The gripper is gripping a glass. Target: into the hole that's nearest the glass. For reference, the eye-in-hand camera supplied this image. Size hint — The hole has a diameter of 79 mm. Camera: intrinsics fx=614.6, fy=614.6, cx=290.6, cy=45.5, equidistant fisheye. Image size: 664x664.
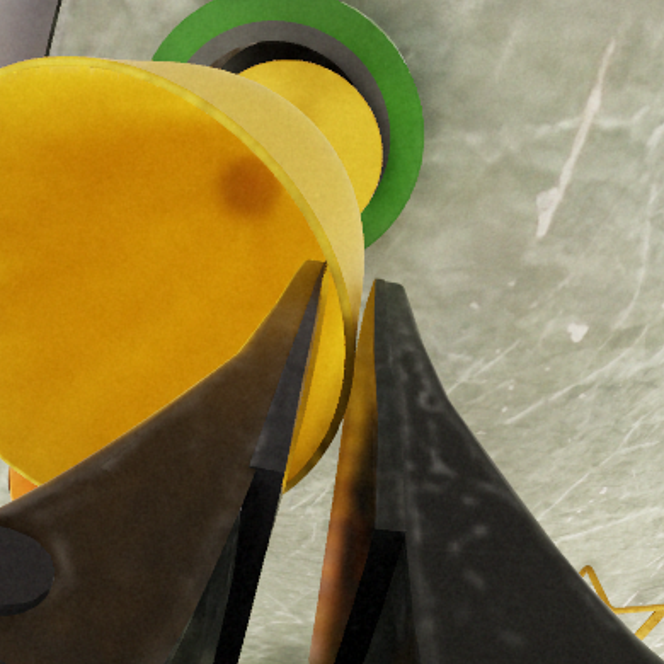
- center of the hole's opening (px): (273, 137)
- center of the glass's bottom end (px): (288, 153)
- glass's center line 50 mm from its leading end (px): (258, 178)
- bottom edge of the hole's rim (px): (273, 227)
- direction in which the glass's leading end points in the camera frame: [0.19, 0.00, 0.98]
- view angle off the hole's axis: 15°
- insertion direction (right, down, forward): [0.15, -0.05, 0.99]
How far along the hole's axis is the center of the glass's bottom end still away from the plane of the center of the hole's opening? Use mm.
Unclear at this size: probably 0 to 16 mm. A closer look would help.
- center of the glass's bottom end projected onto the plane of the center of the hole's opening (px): (289, 151)
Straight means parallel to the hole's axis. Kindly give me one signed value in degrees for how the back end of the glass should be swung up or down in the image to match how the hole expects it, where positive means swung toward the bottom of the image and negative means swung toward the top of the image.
+3°
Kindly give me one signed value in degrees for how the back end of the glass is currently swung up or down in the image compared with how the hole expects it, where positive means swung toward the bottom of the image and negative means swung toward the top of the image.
-3°
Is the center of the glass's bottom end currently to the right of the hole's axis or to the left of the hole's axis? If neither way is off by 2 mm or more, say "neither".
right
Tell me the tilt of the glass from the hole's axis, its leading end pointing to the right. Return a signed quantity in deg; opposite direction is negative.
+2
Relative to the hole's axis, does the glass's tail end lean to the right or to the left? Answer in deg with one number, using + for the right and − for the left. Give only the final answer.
-2
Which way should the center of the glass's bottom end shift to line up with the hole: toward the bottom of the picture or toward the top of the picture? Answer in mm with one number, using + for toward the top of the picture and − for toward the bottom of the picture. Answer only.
+6.0
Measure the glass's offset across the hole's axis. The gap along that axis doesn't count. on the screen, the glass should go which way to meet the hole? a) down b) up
b
